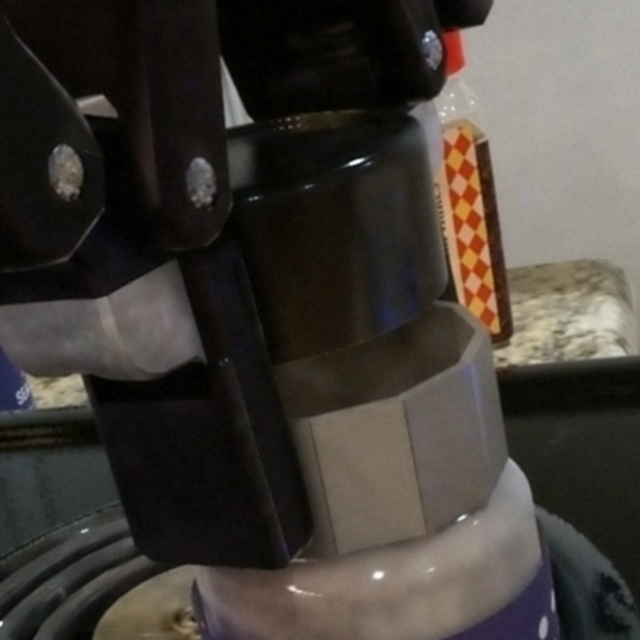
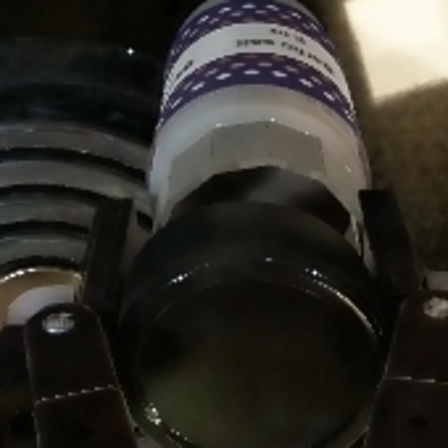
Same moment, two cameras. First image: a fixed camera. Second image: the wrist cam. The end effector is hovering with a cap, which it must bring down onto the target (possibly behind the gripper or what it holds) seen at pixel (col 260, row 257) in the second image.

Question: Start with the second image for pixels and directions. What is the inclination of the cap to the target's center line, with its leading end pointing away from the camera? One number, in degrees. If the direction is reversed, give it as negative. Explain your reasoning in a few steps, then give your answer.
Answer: If it were straight, the cap would be seen about 33° from end-on
It's seen about 32° from end-on
Its rear end leans 33 - 32 = 1° toward the camera, so its leading end points away from the camera
Final answer: 1

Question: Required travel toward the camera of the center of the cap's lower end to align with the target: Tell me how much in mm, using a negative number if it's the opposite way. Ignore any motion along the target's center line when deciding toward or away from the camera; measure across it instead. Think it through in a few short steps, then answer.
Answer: The second image: leading end at (248, 309), target at (260, 257)
The first image: leading end at (268, 312), target at (322, 354)
Let g be the gap along the axis, d the offset away from the second image's camera, and s the offset to the right in the second image
s ≈ -2.4 mm
In the second image it looks 9.2 mm out along the axis: 0.5 g + 0.86 d + 0.01 s = 9.2
In the first image it looks 6.5 mm out along the axis: 0.93 g + 0.19 d - 0.3 s = 6.5
Solving: g = 4.6 mm, d = 8.1 mm
Final answer: 8.1
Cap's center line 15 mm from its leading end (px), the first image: (244, 199)
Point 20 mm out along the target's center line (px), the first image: (290, 197)
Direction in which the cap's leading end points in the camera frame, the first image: [0.23, 0.91, 0.34]
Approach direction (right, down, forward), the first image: [0.24, 0.91, 0.33]
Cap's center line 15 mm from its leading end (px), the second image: (250, 357)
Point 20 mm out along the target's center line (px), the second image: (263, 319)
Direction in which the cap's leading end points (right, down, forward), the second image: [-0.04, -0.31, 0.95]
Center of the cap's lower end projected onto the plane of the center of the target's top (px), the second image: (247, 295)
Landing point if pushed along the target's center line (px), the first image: (275, 345)

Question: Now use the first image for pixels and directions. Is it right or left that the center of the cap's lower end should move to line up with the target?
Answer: Right

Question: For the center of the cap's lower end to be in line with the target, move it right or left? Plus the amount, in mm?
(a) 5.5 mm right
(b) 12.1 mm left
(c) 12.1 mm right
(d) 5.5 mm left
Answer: a

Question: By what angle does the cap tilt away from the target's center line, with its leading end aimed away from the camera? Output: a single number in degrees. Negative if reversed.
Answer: 1
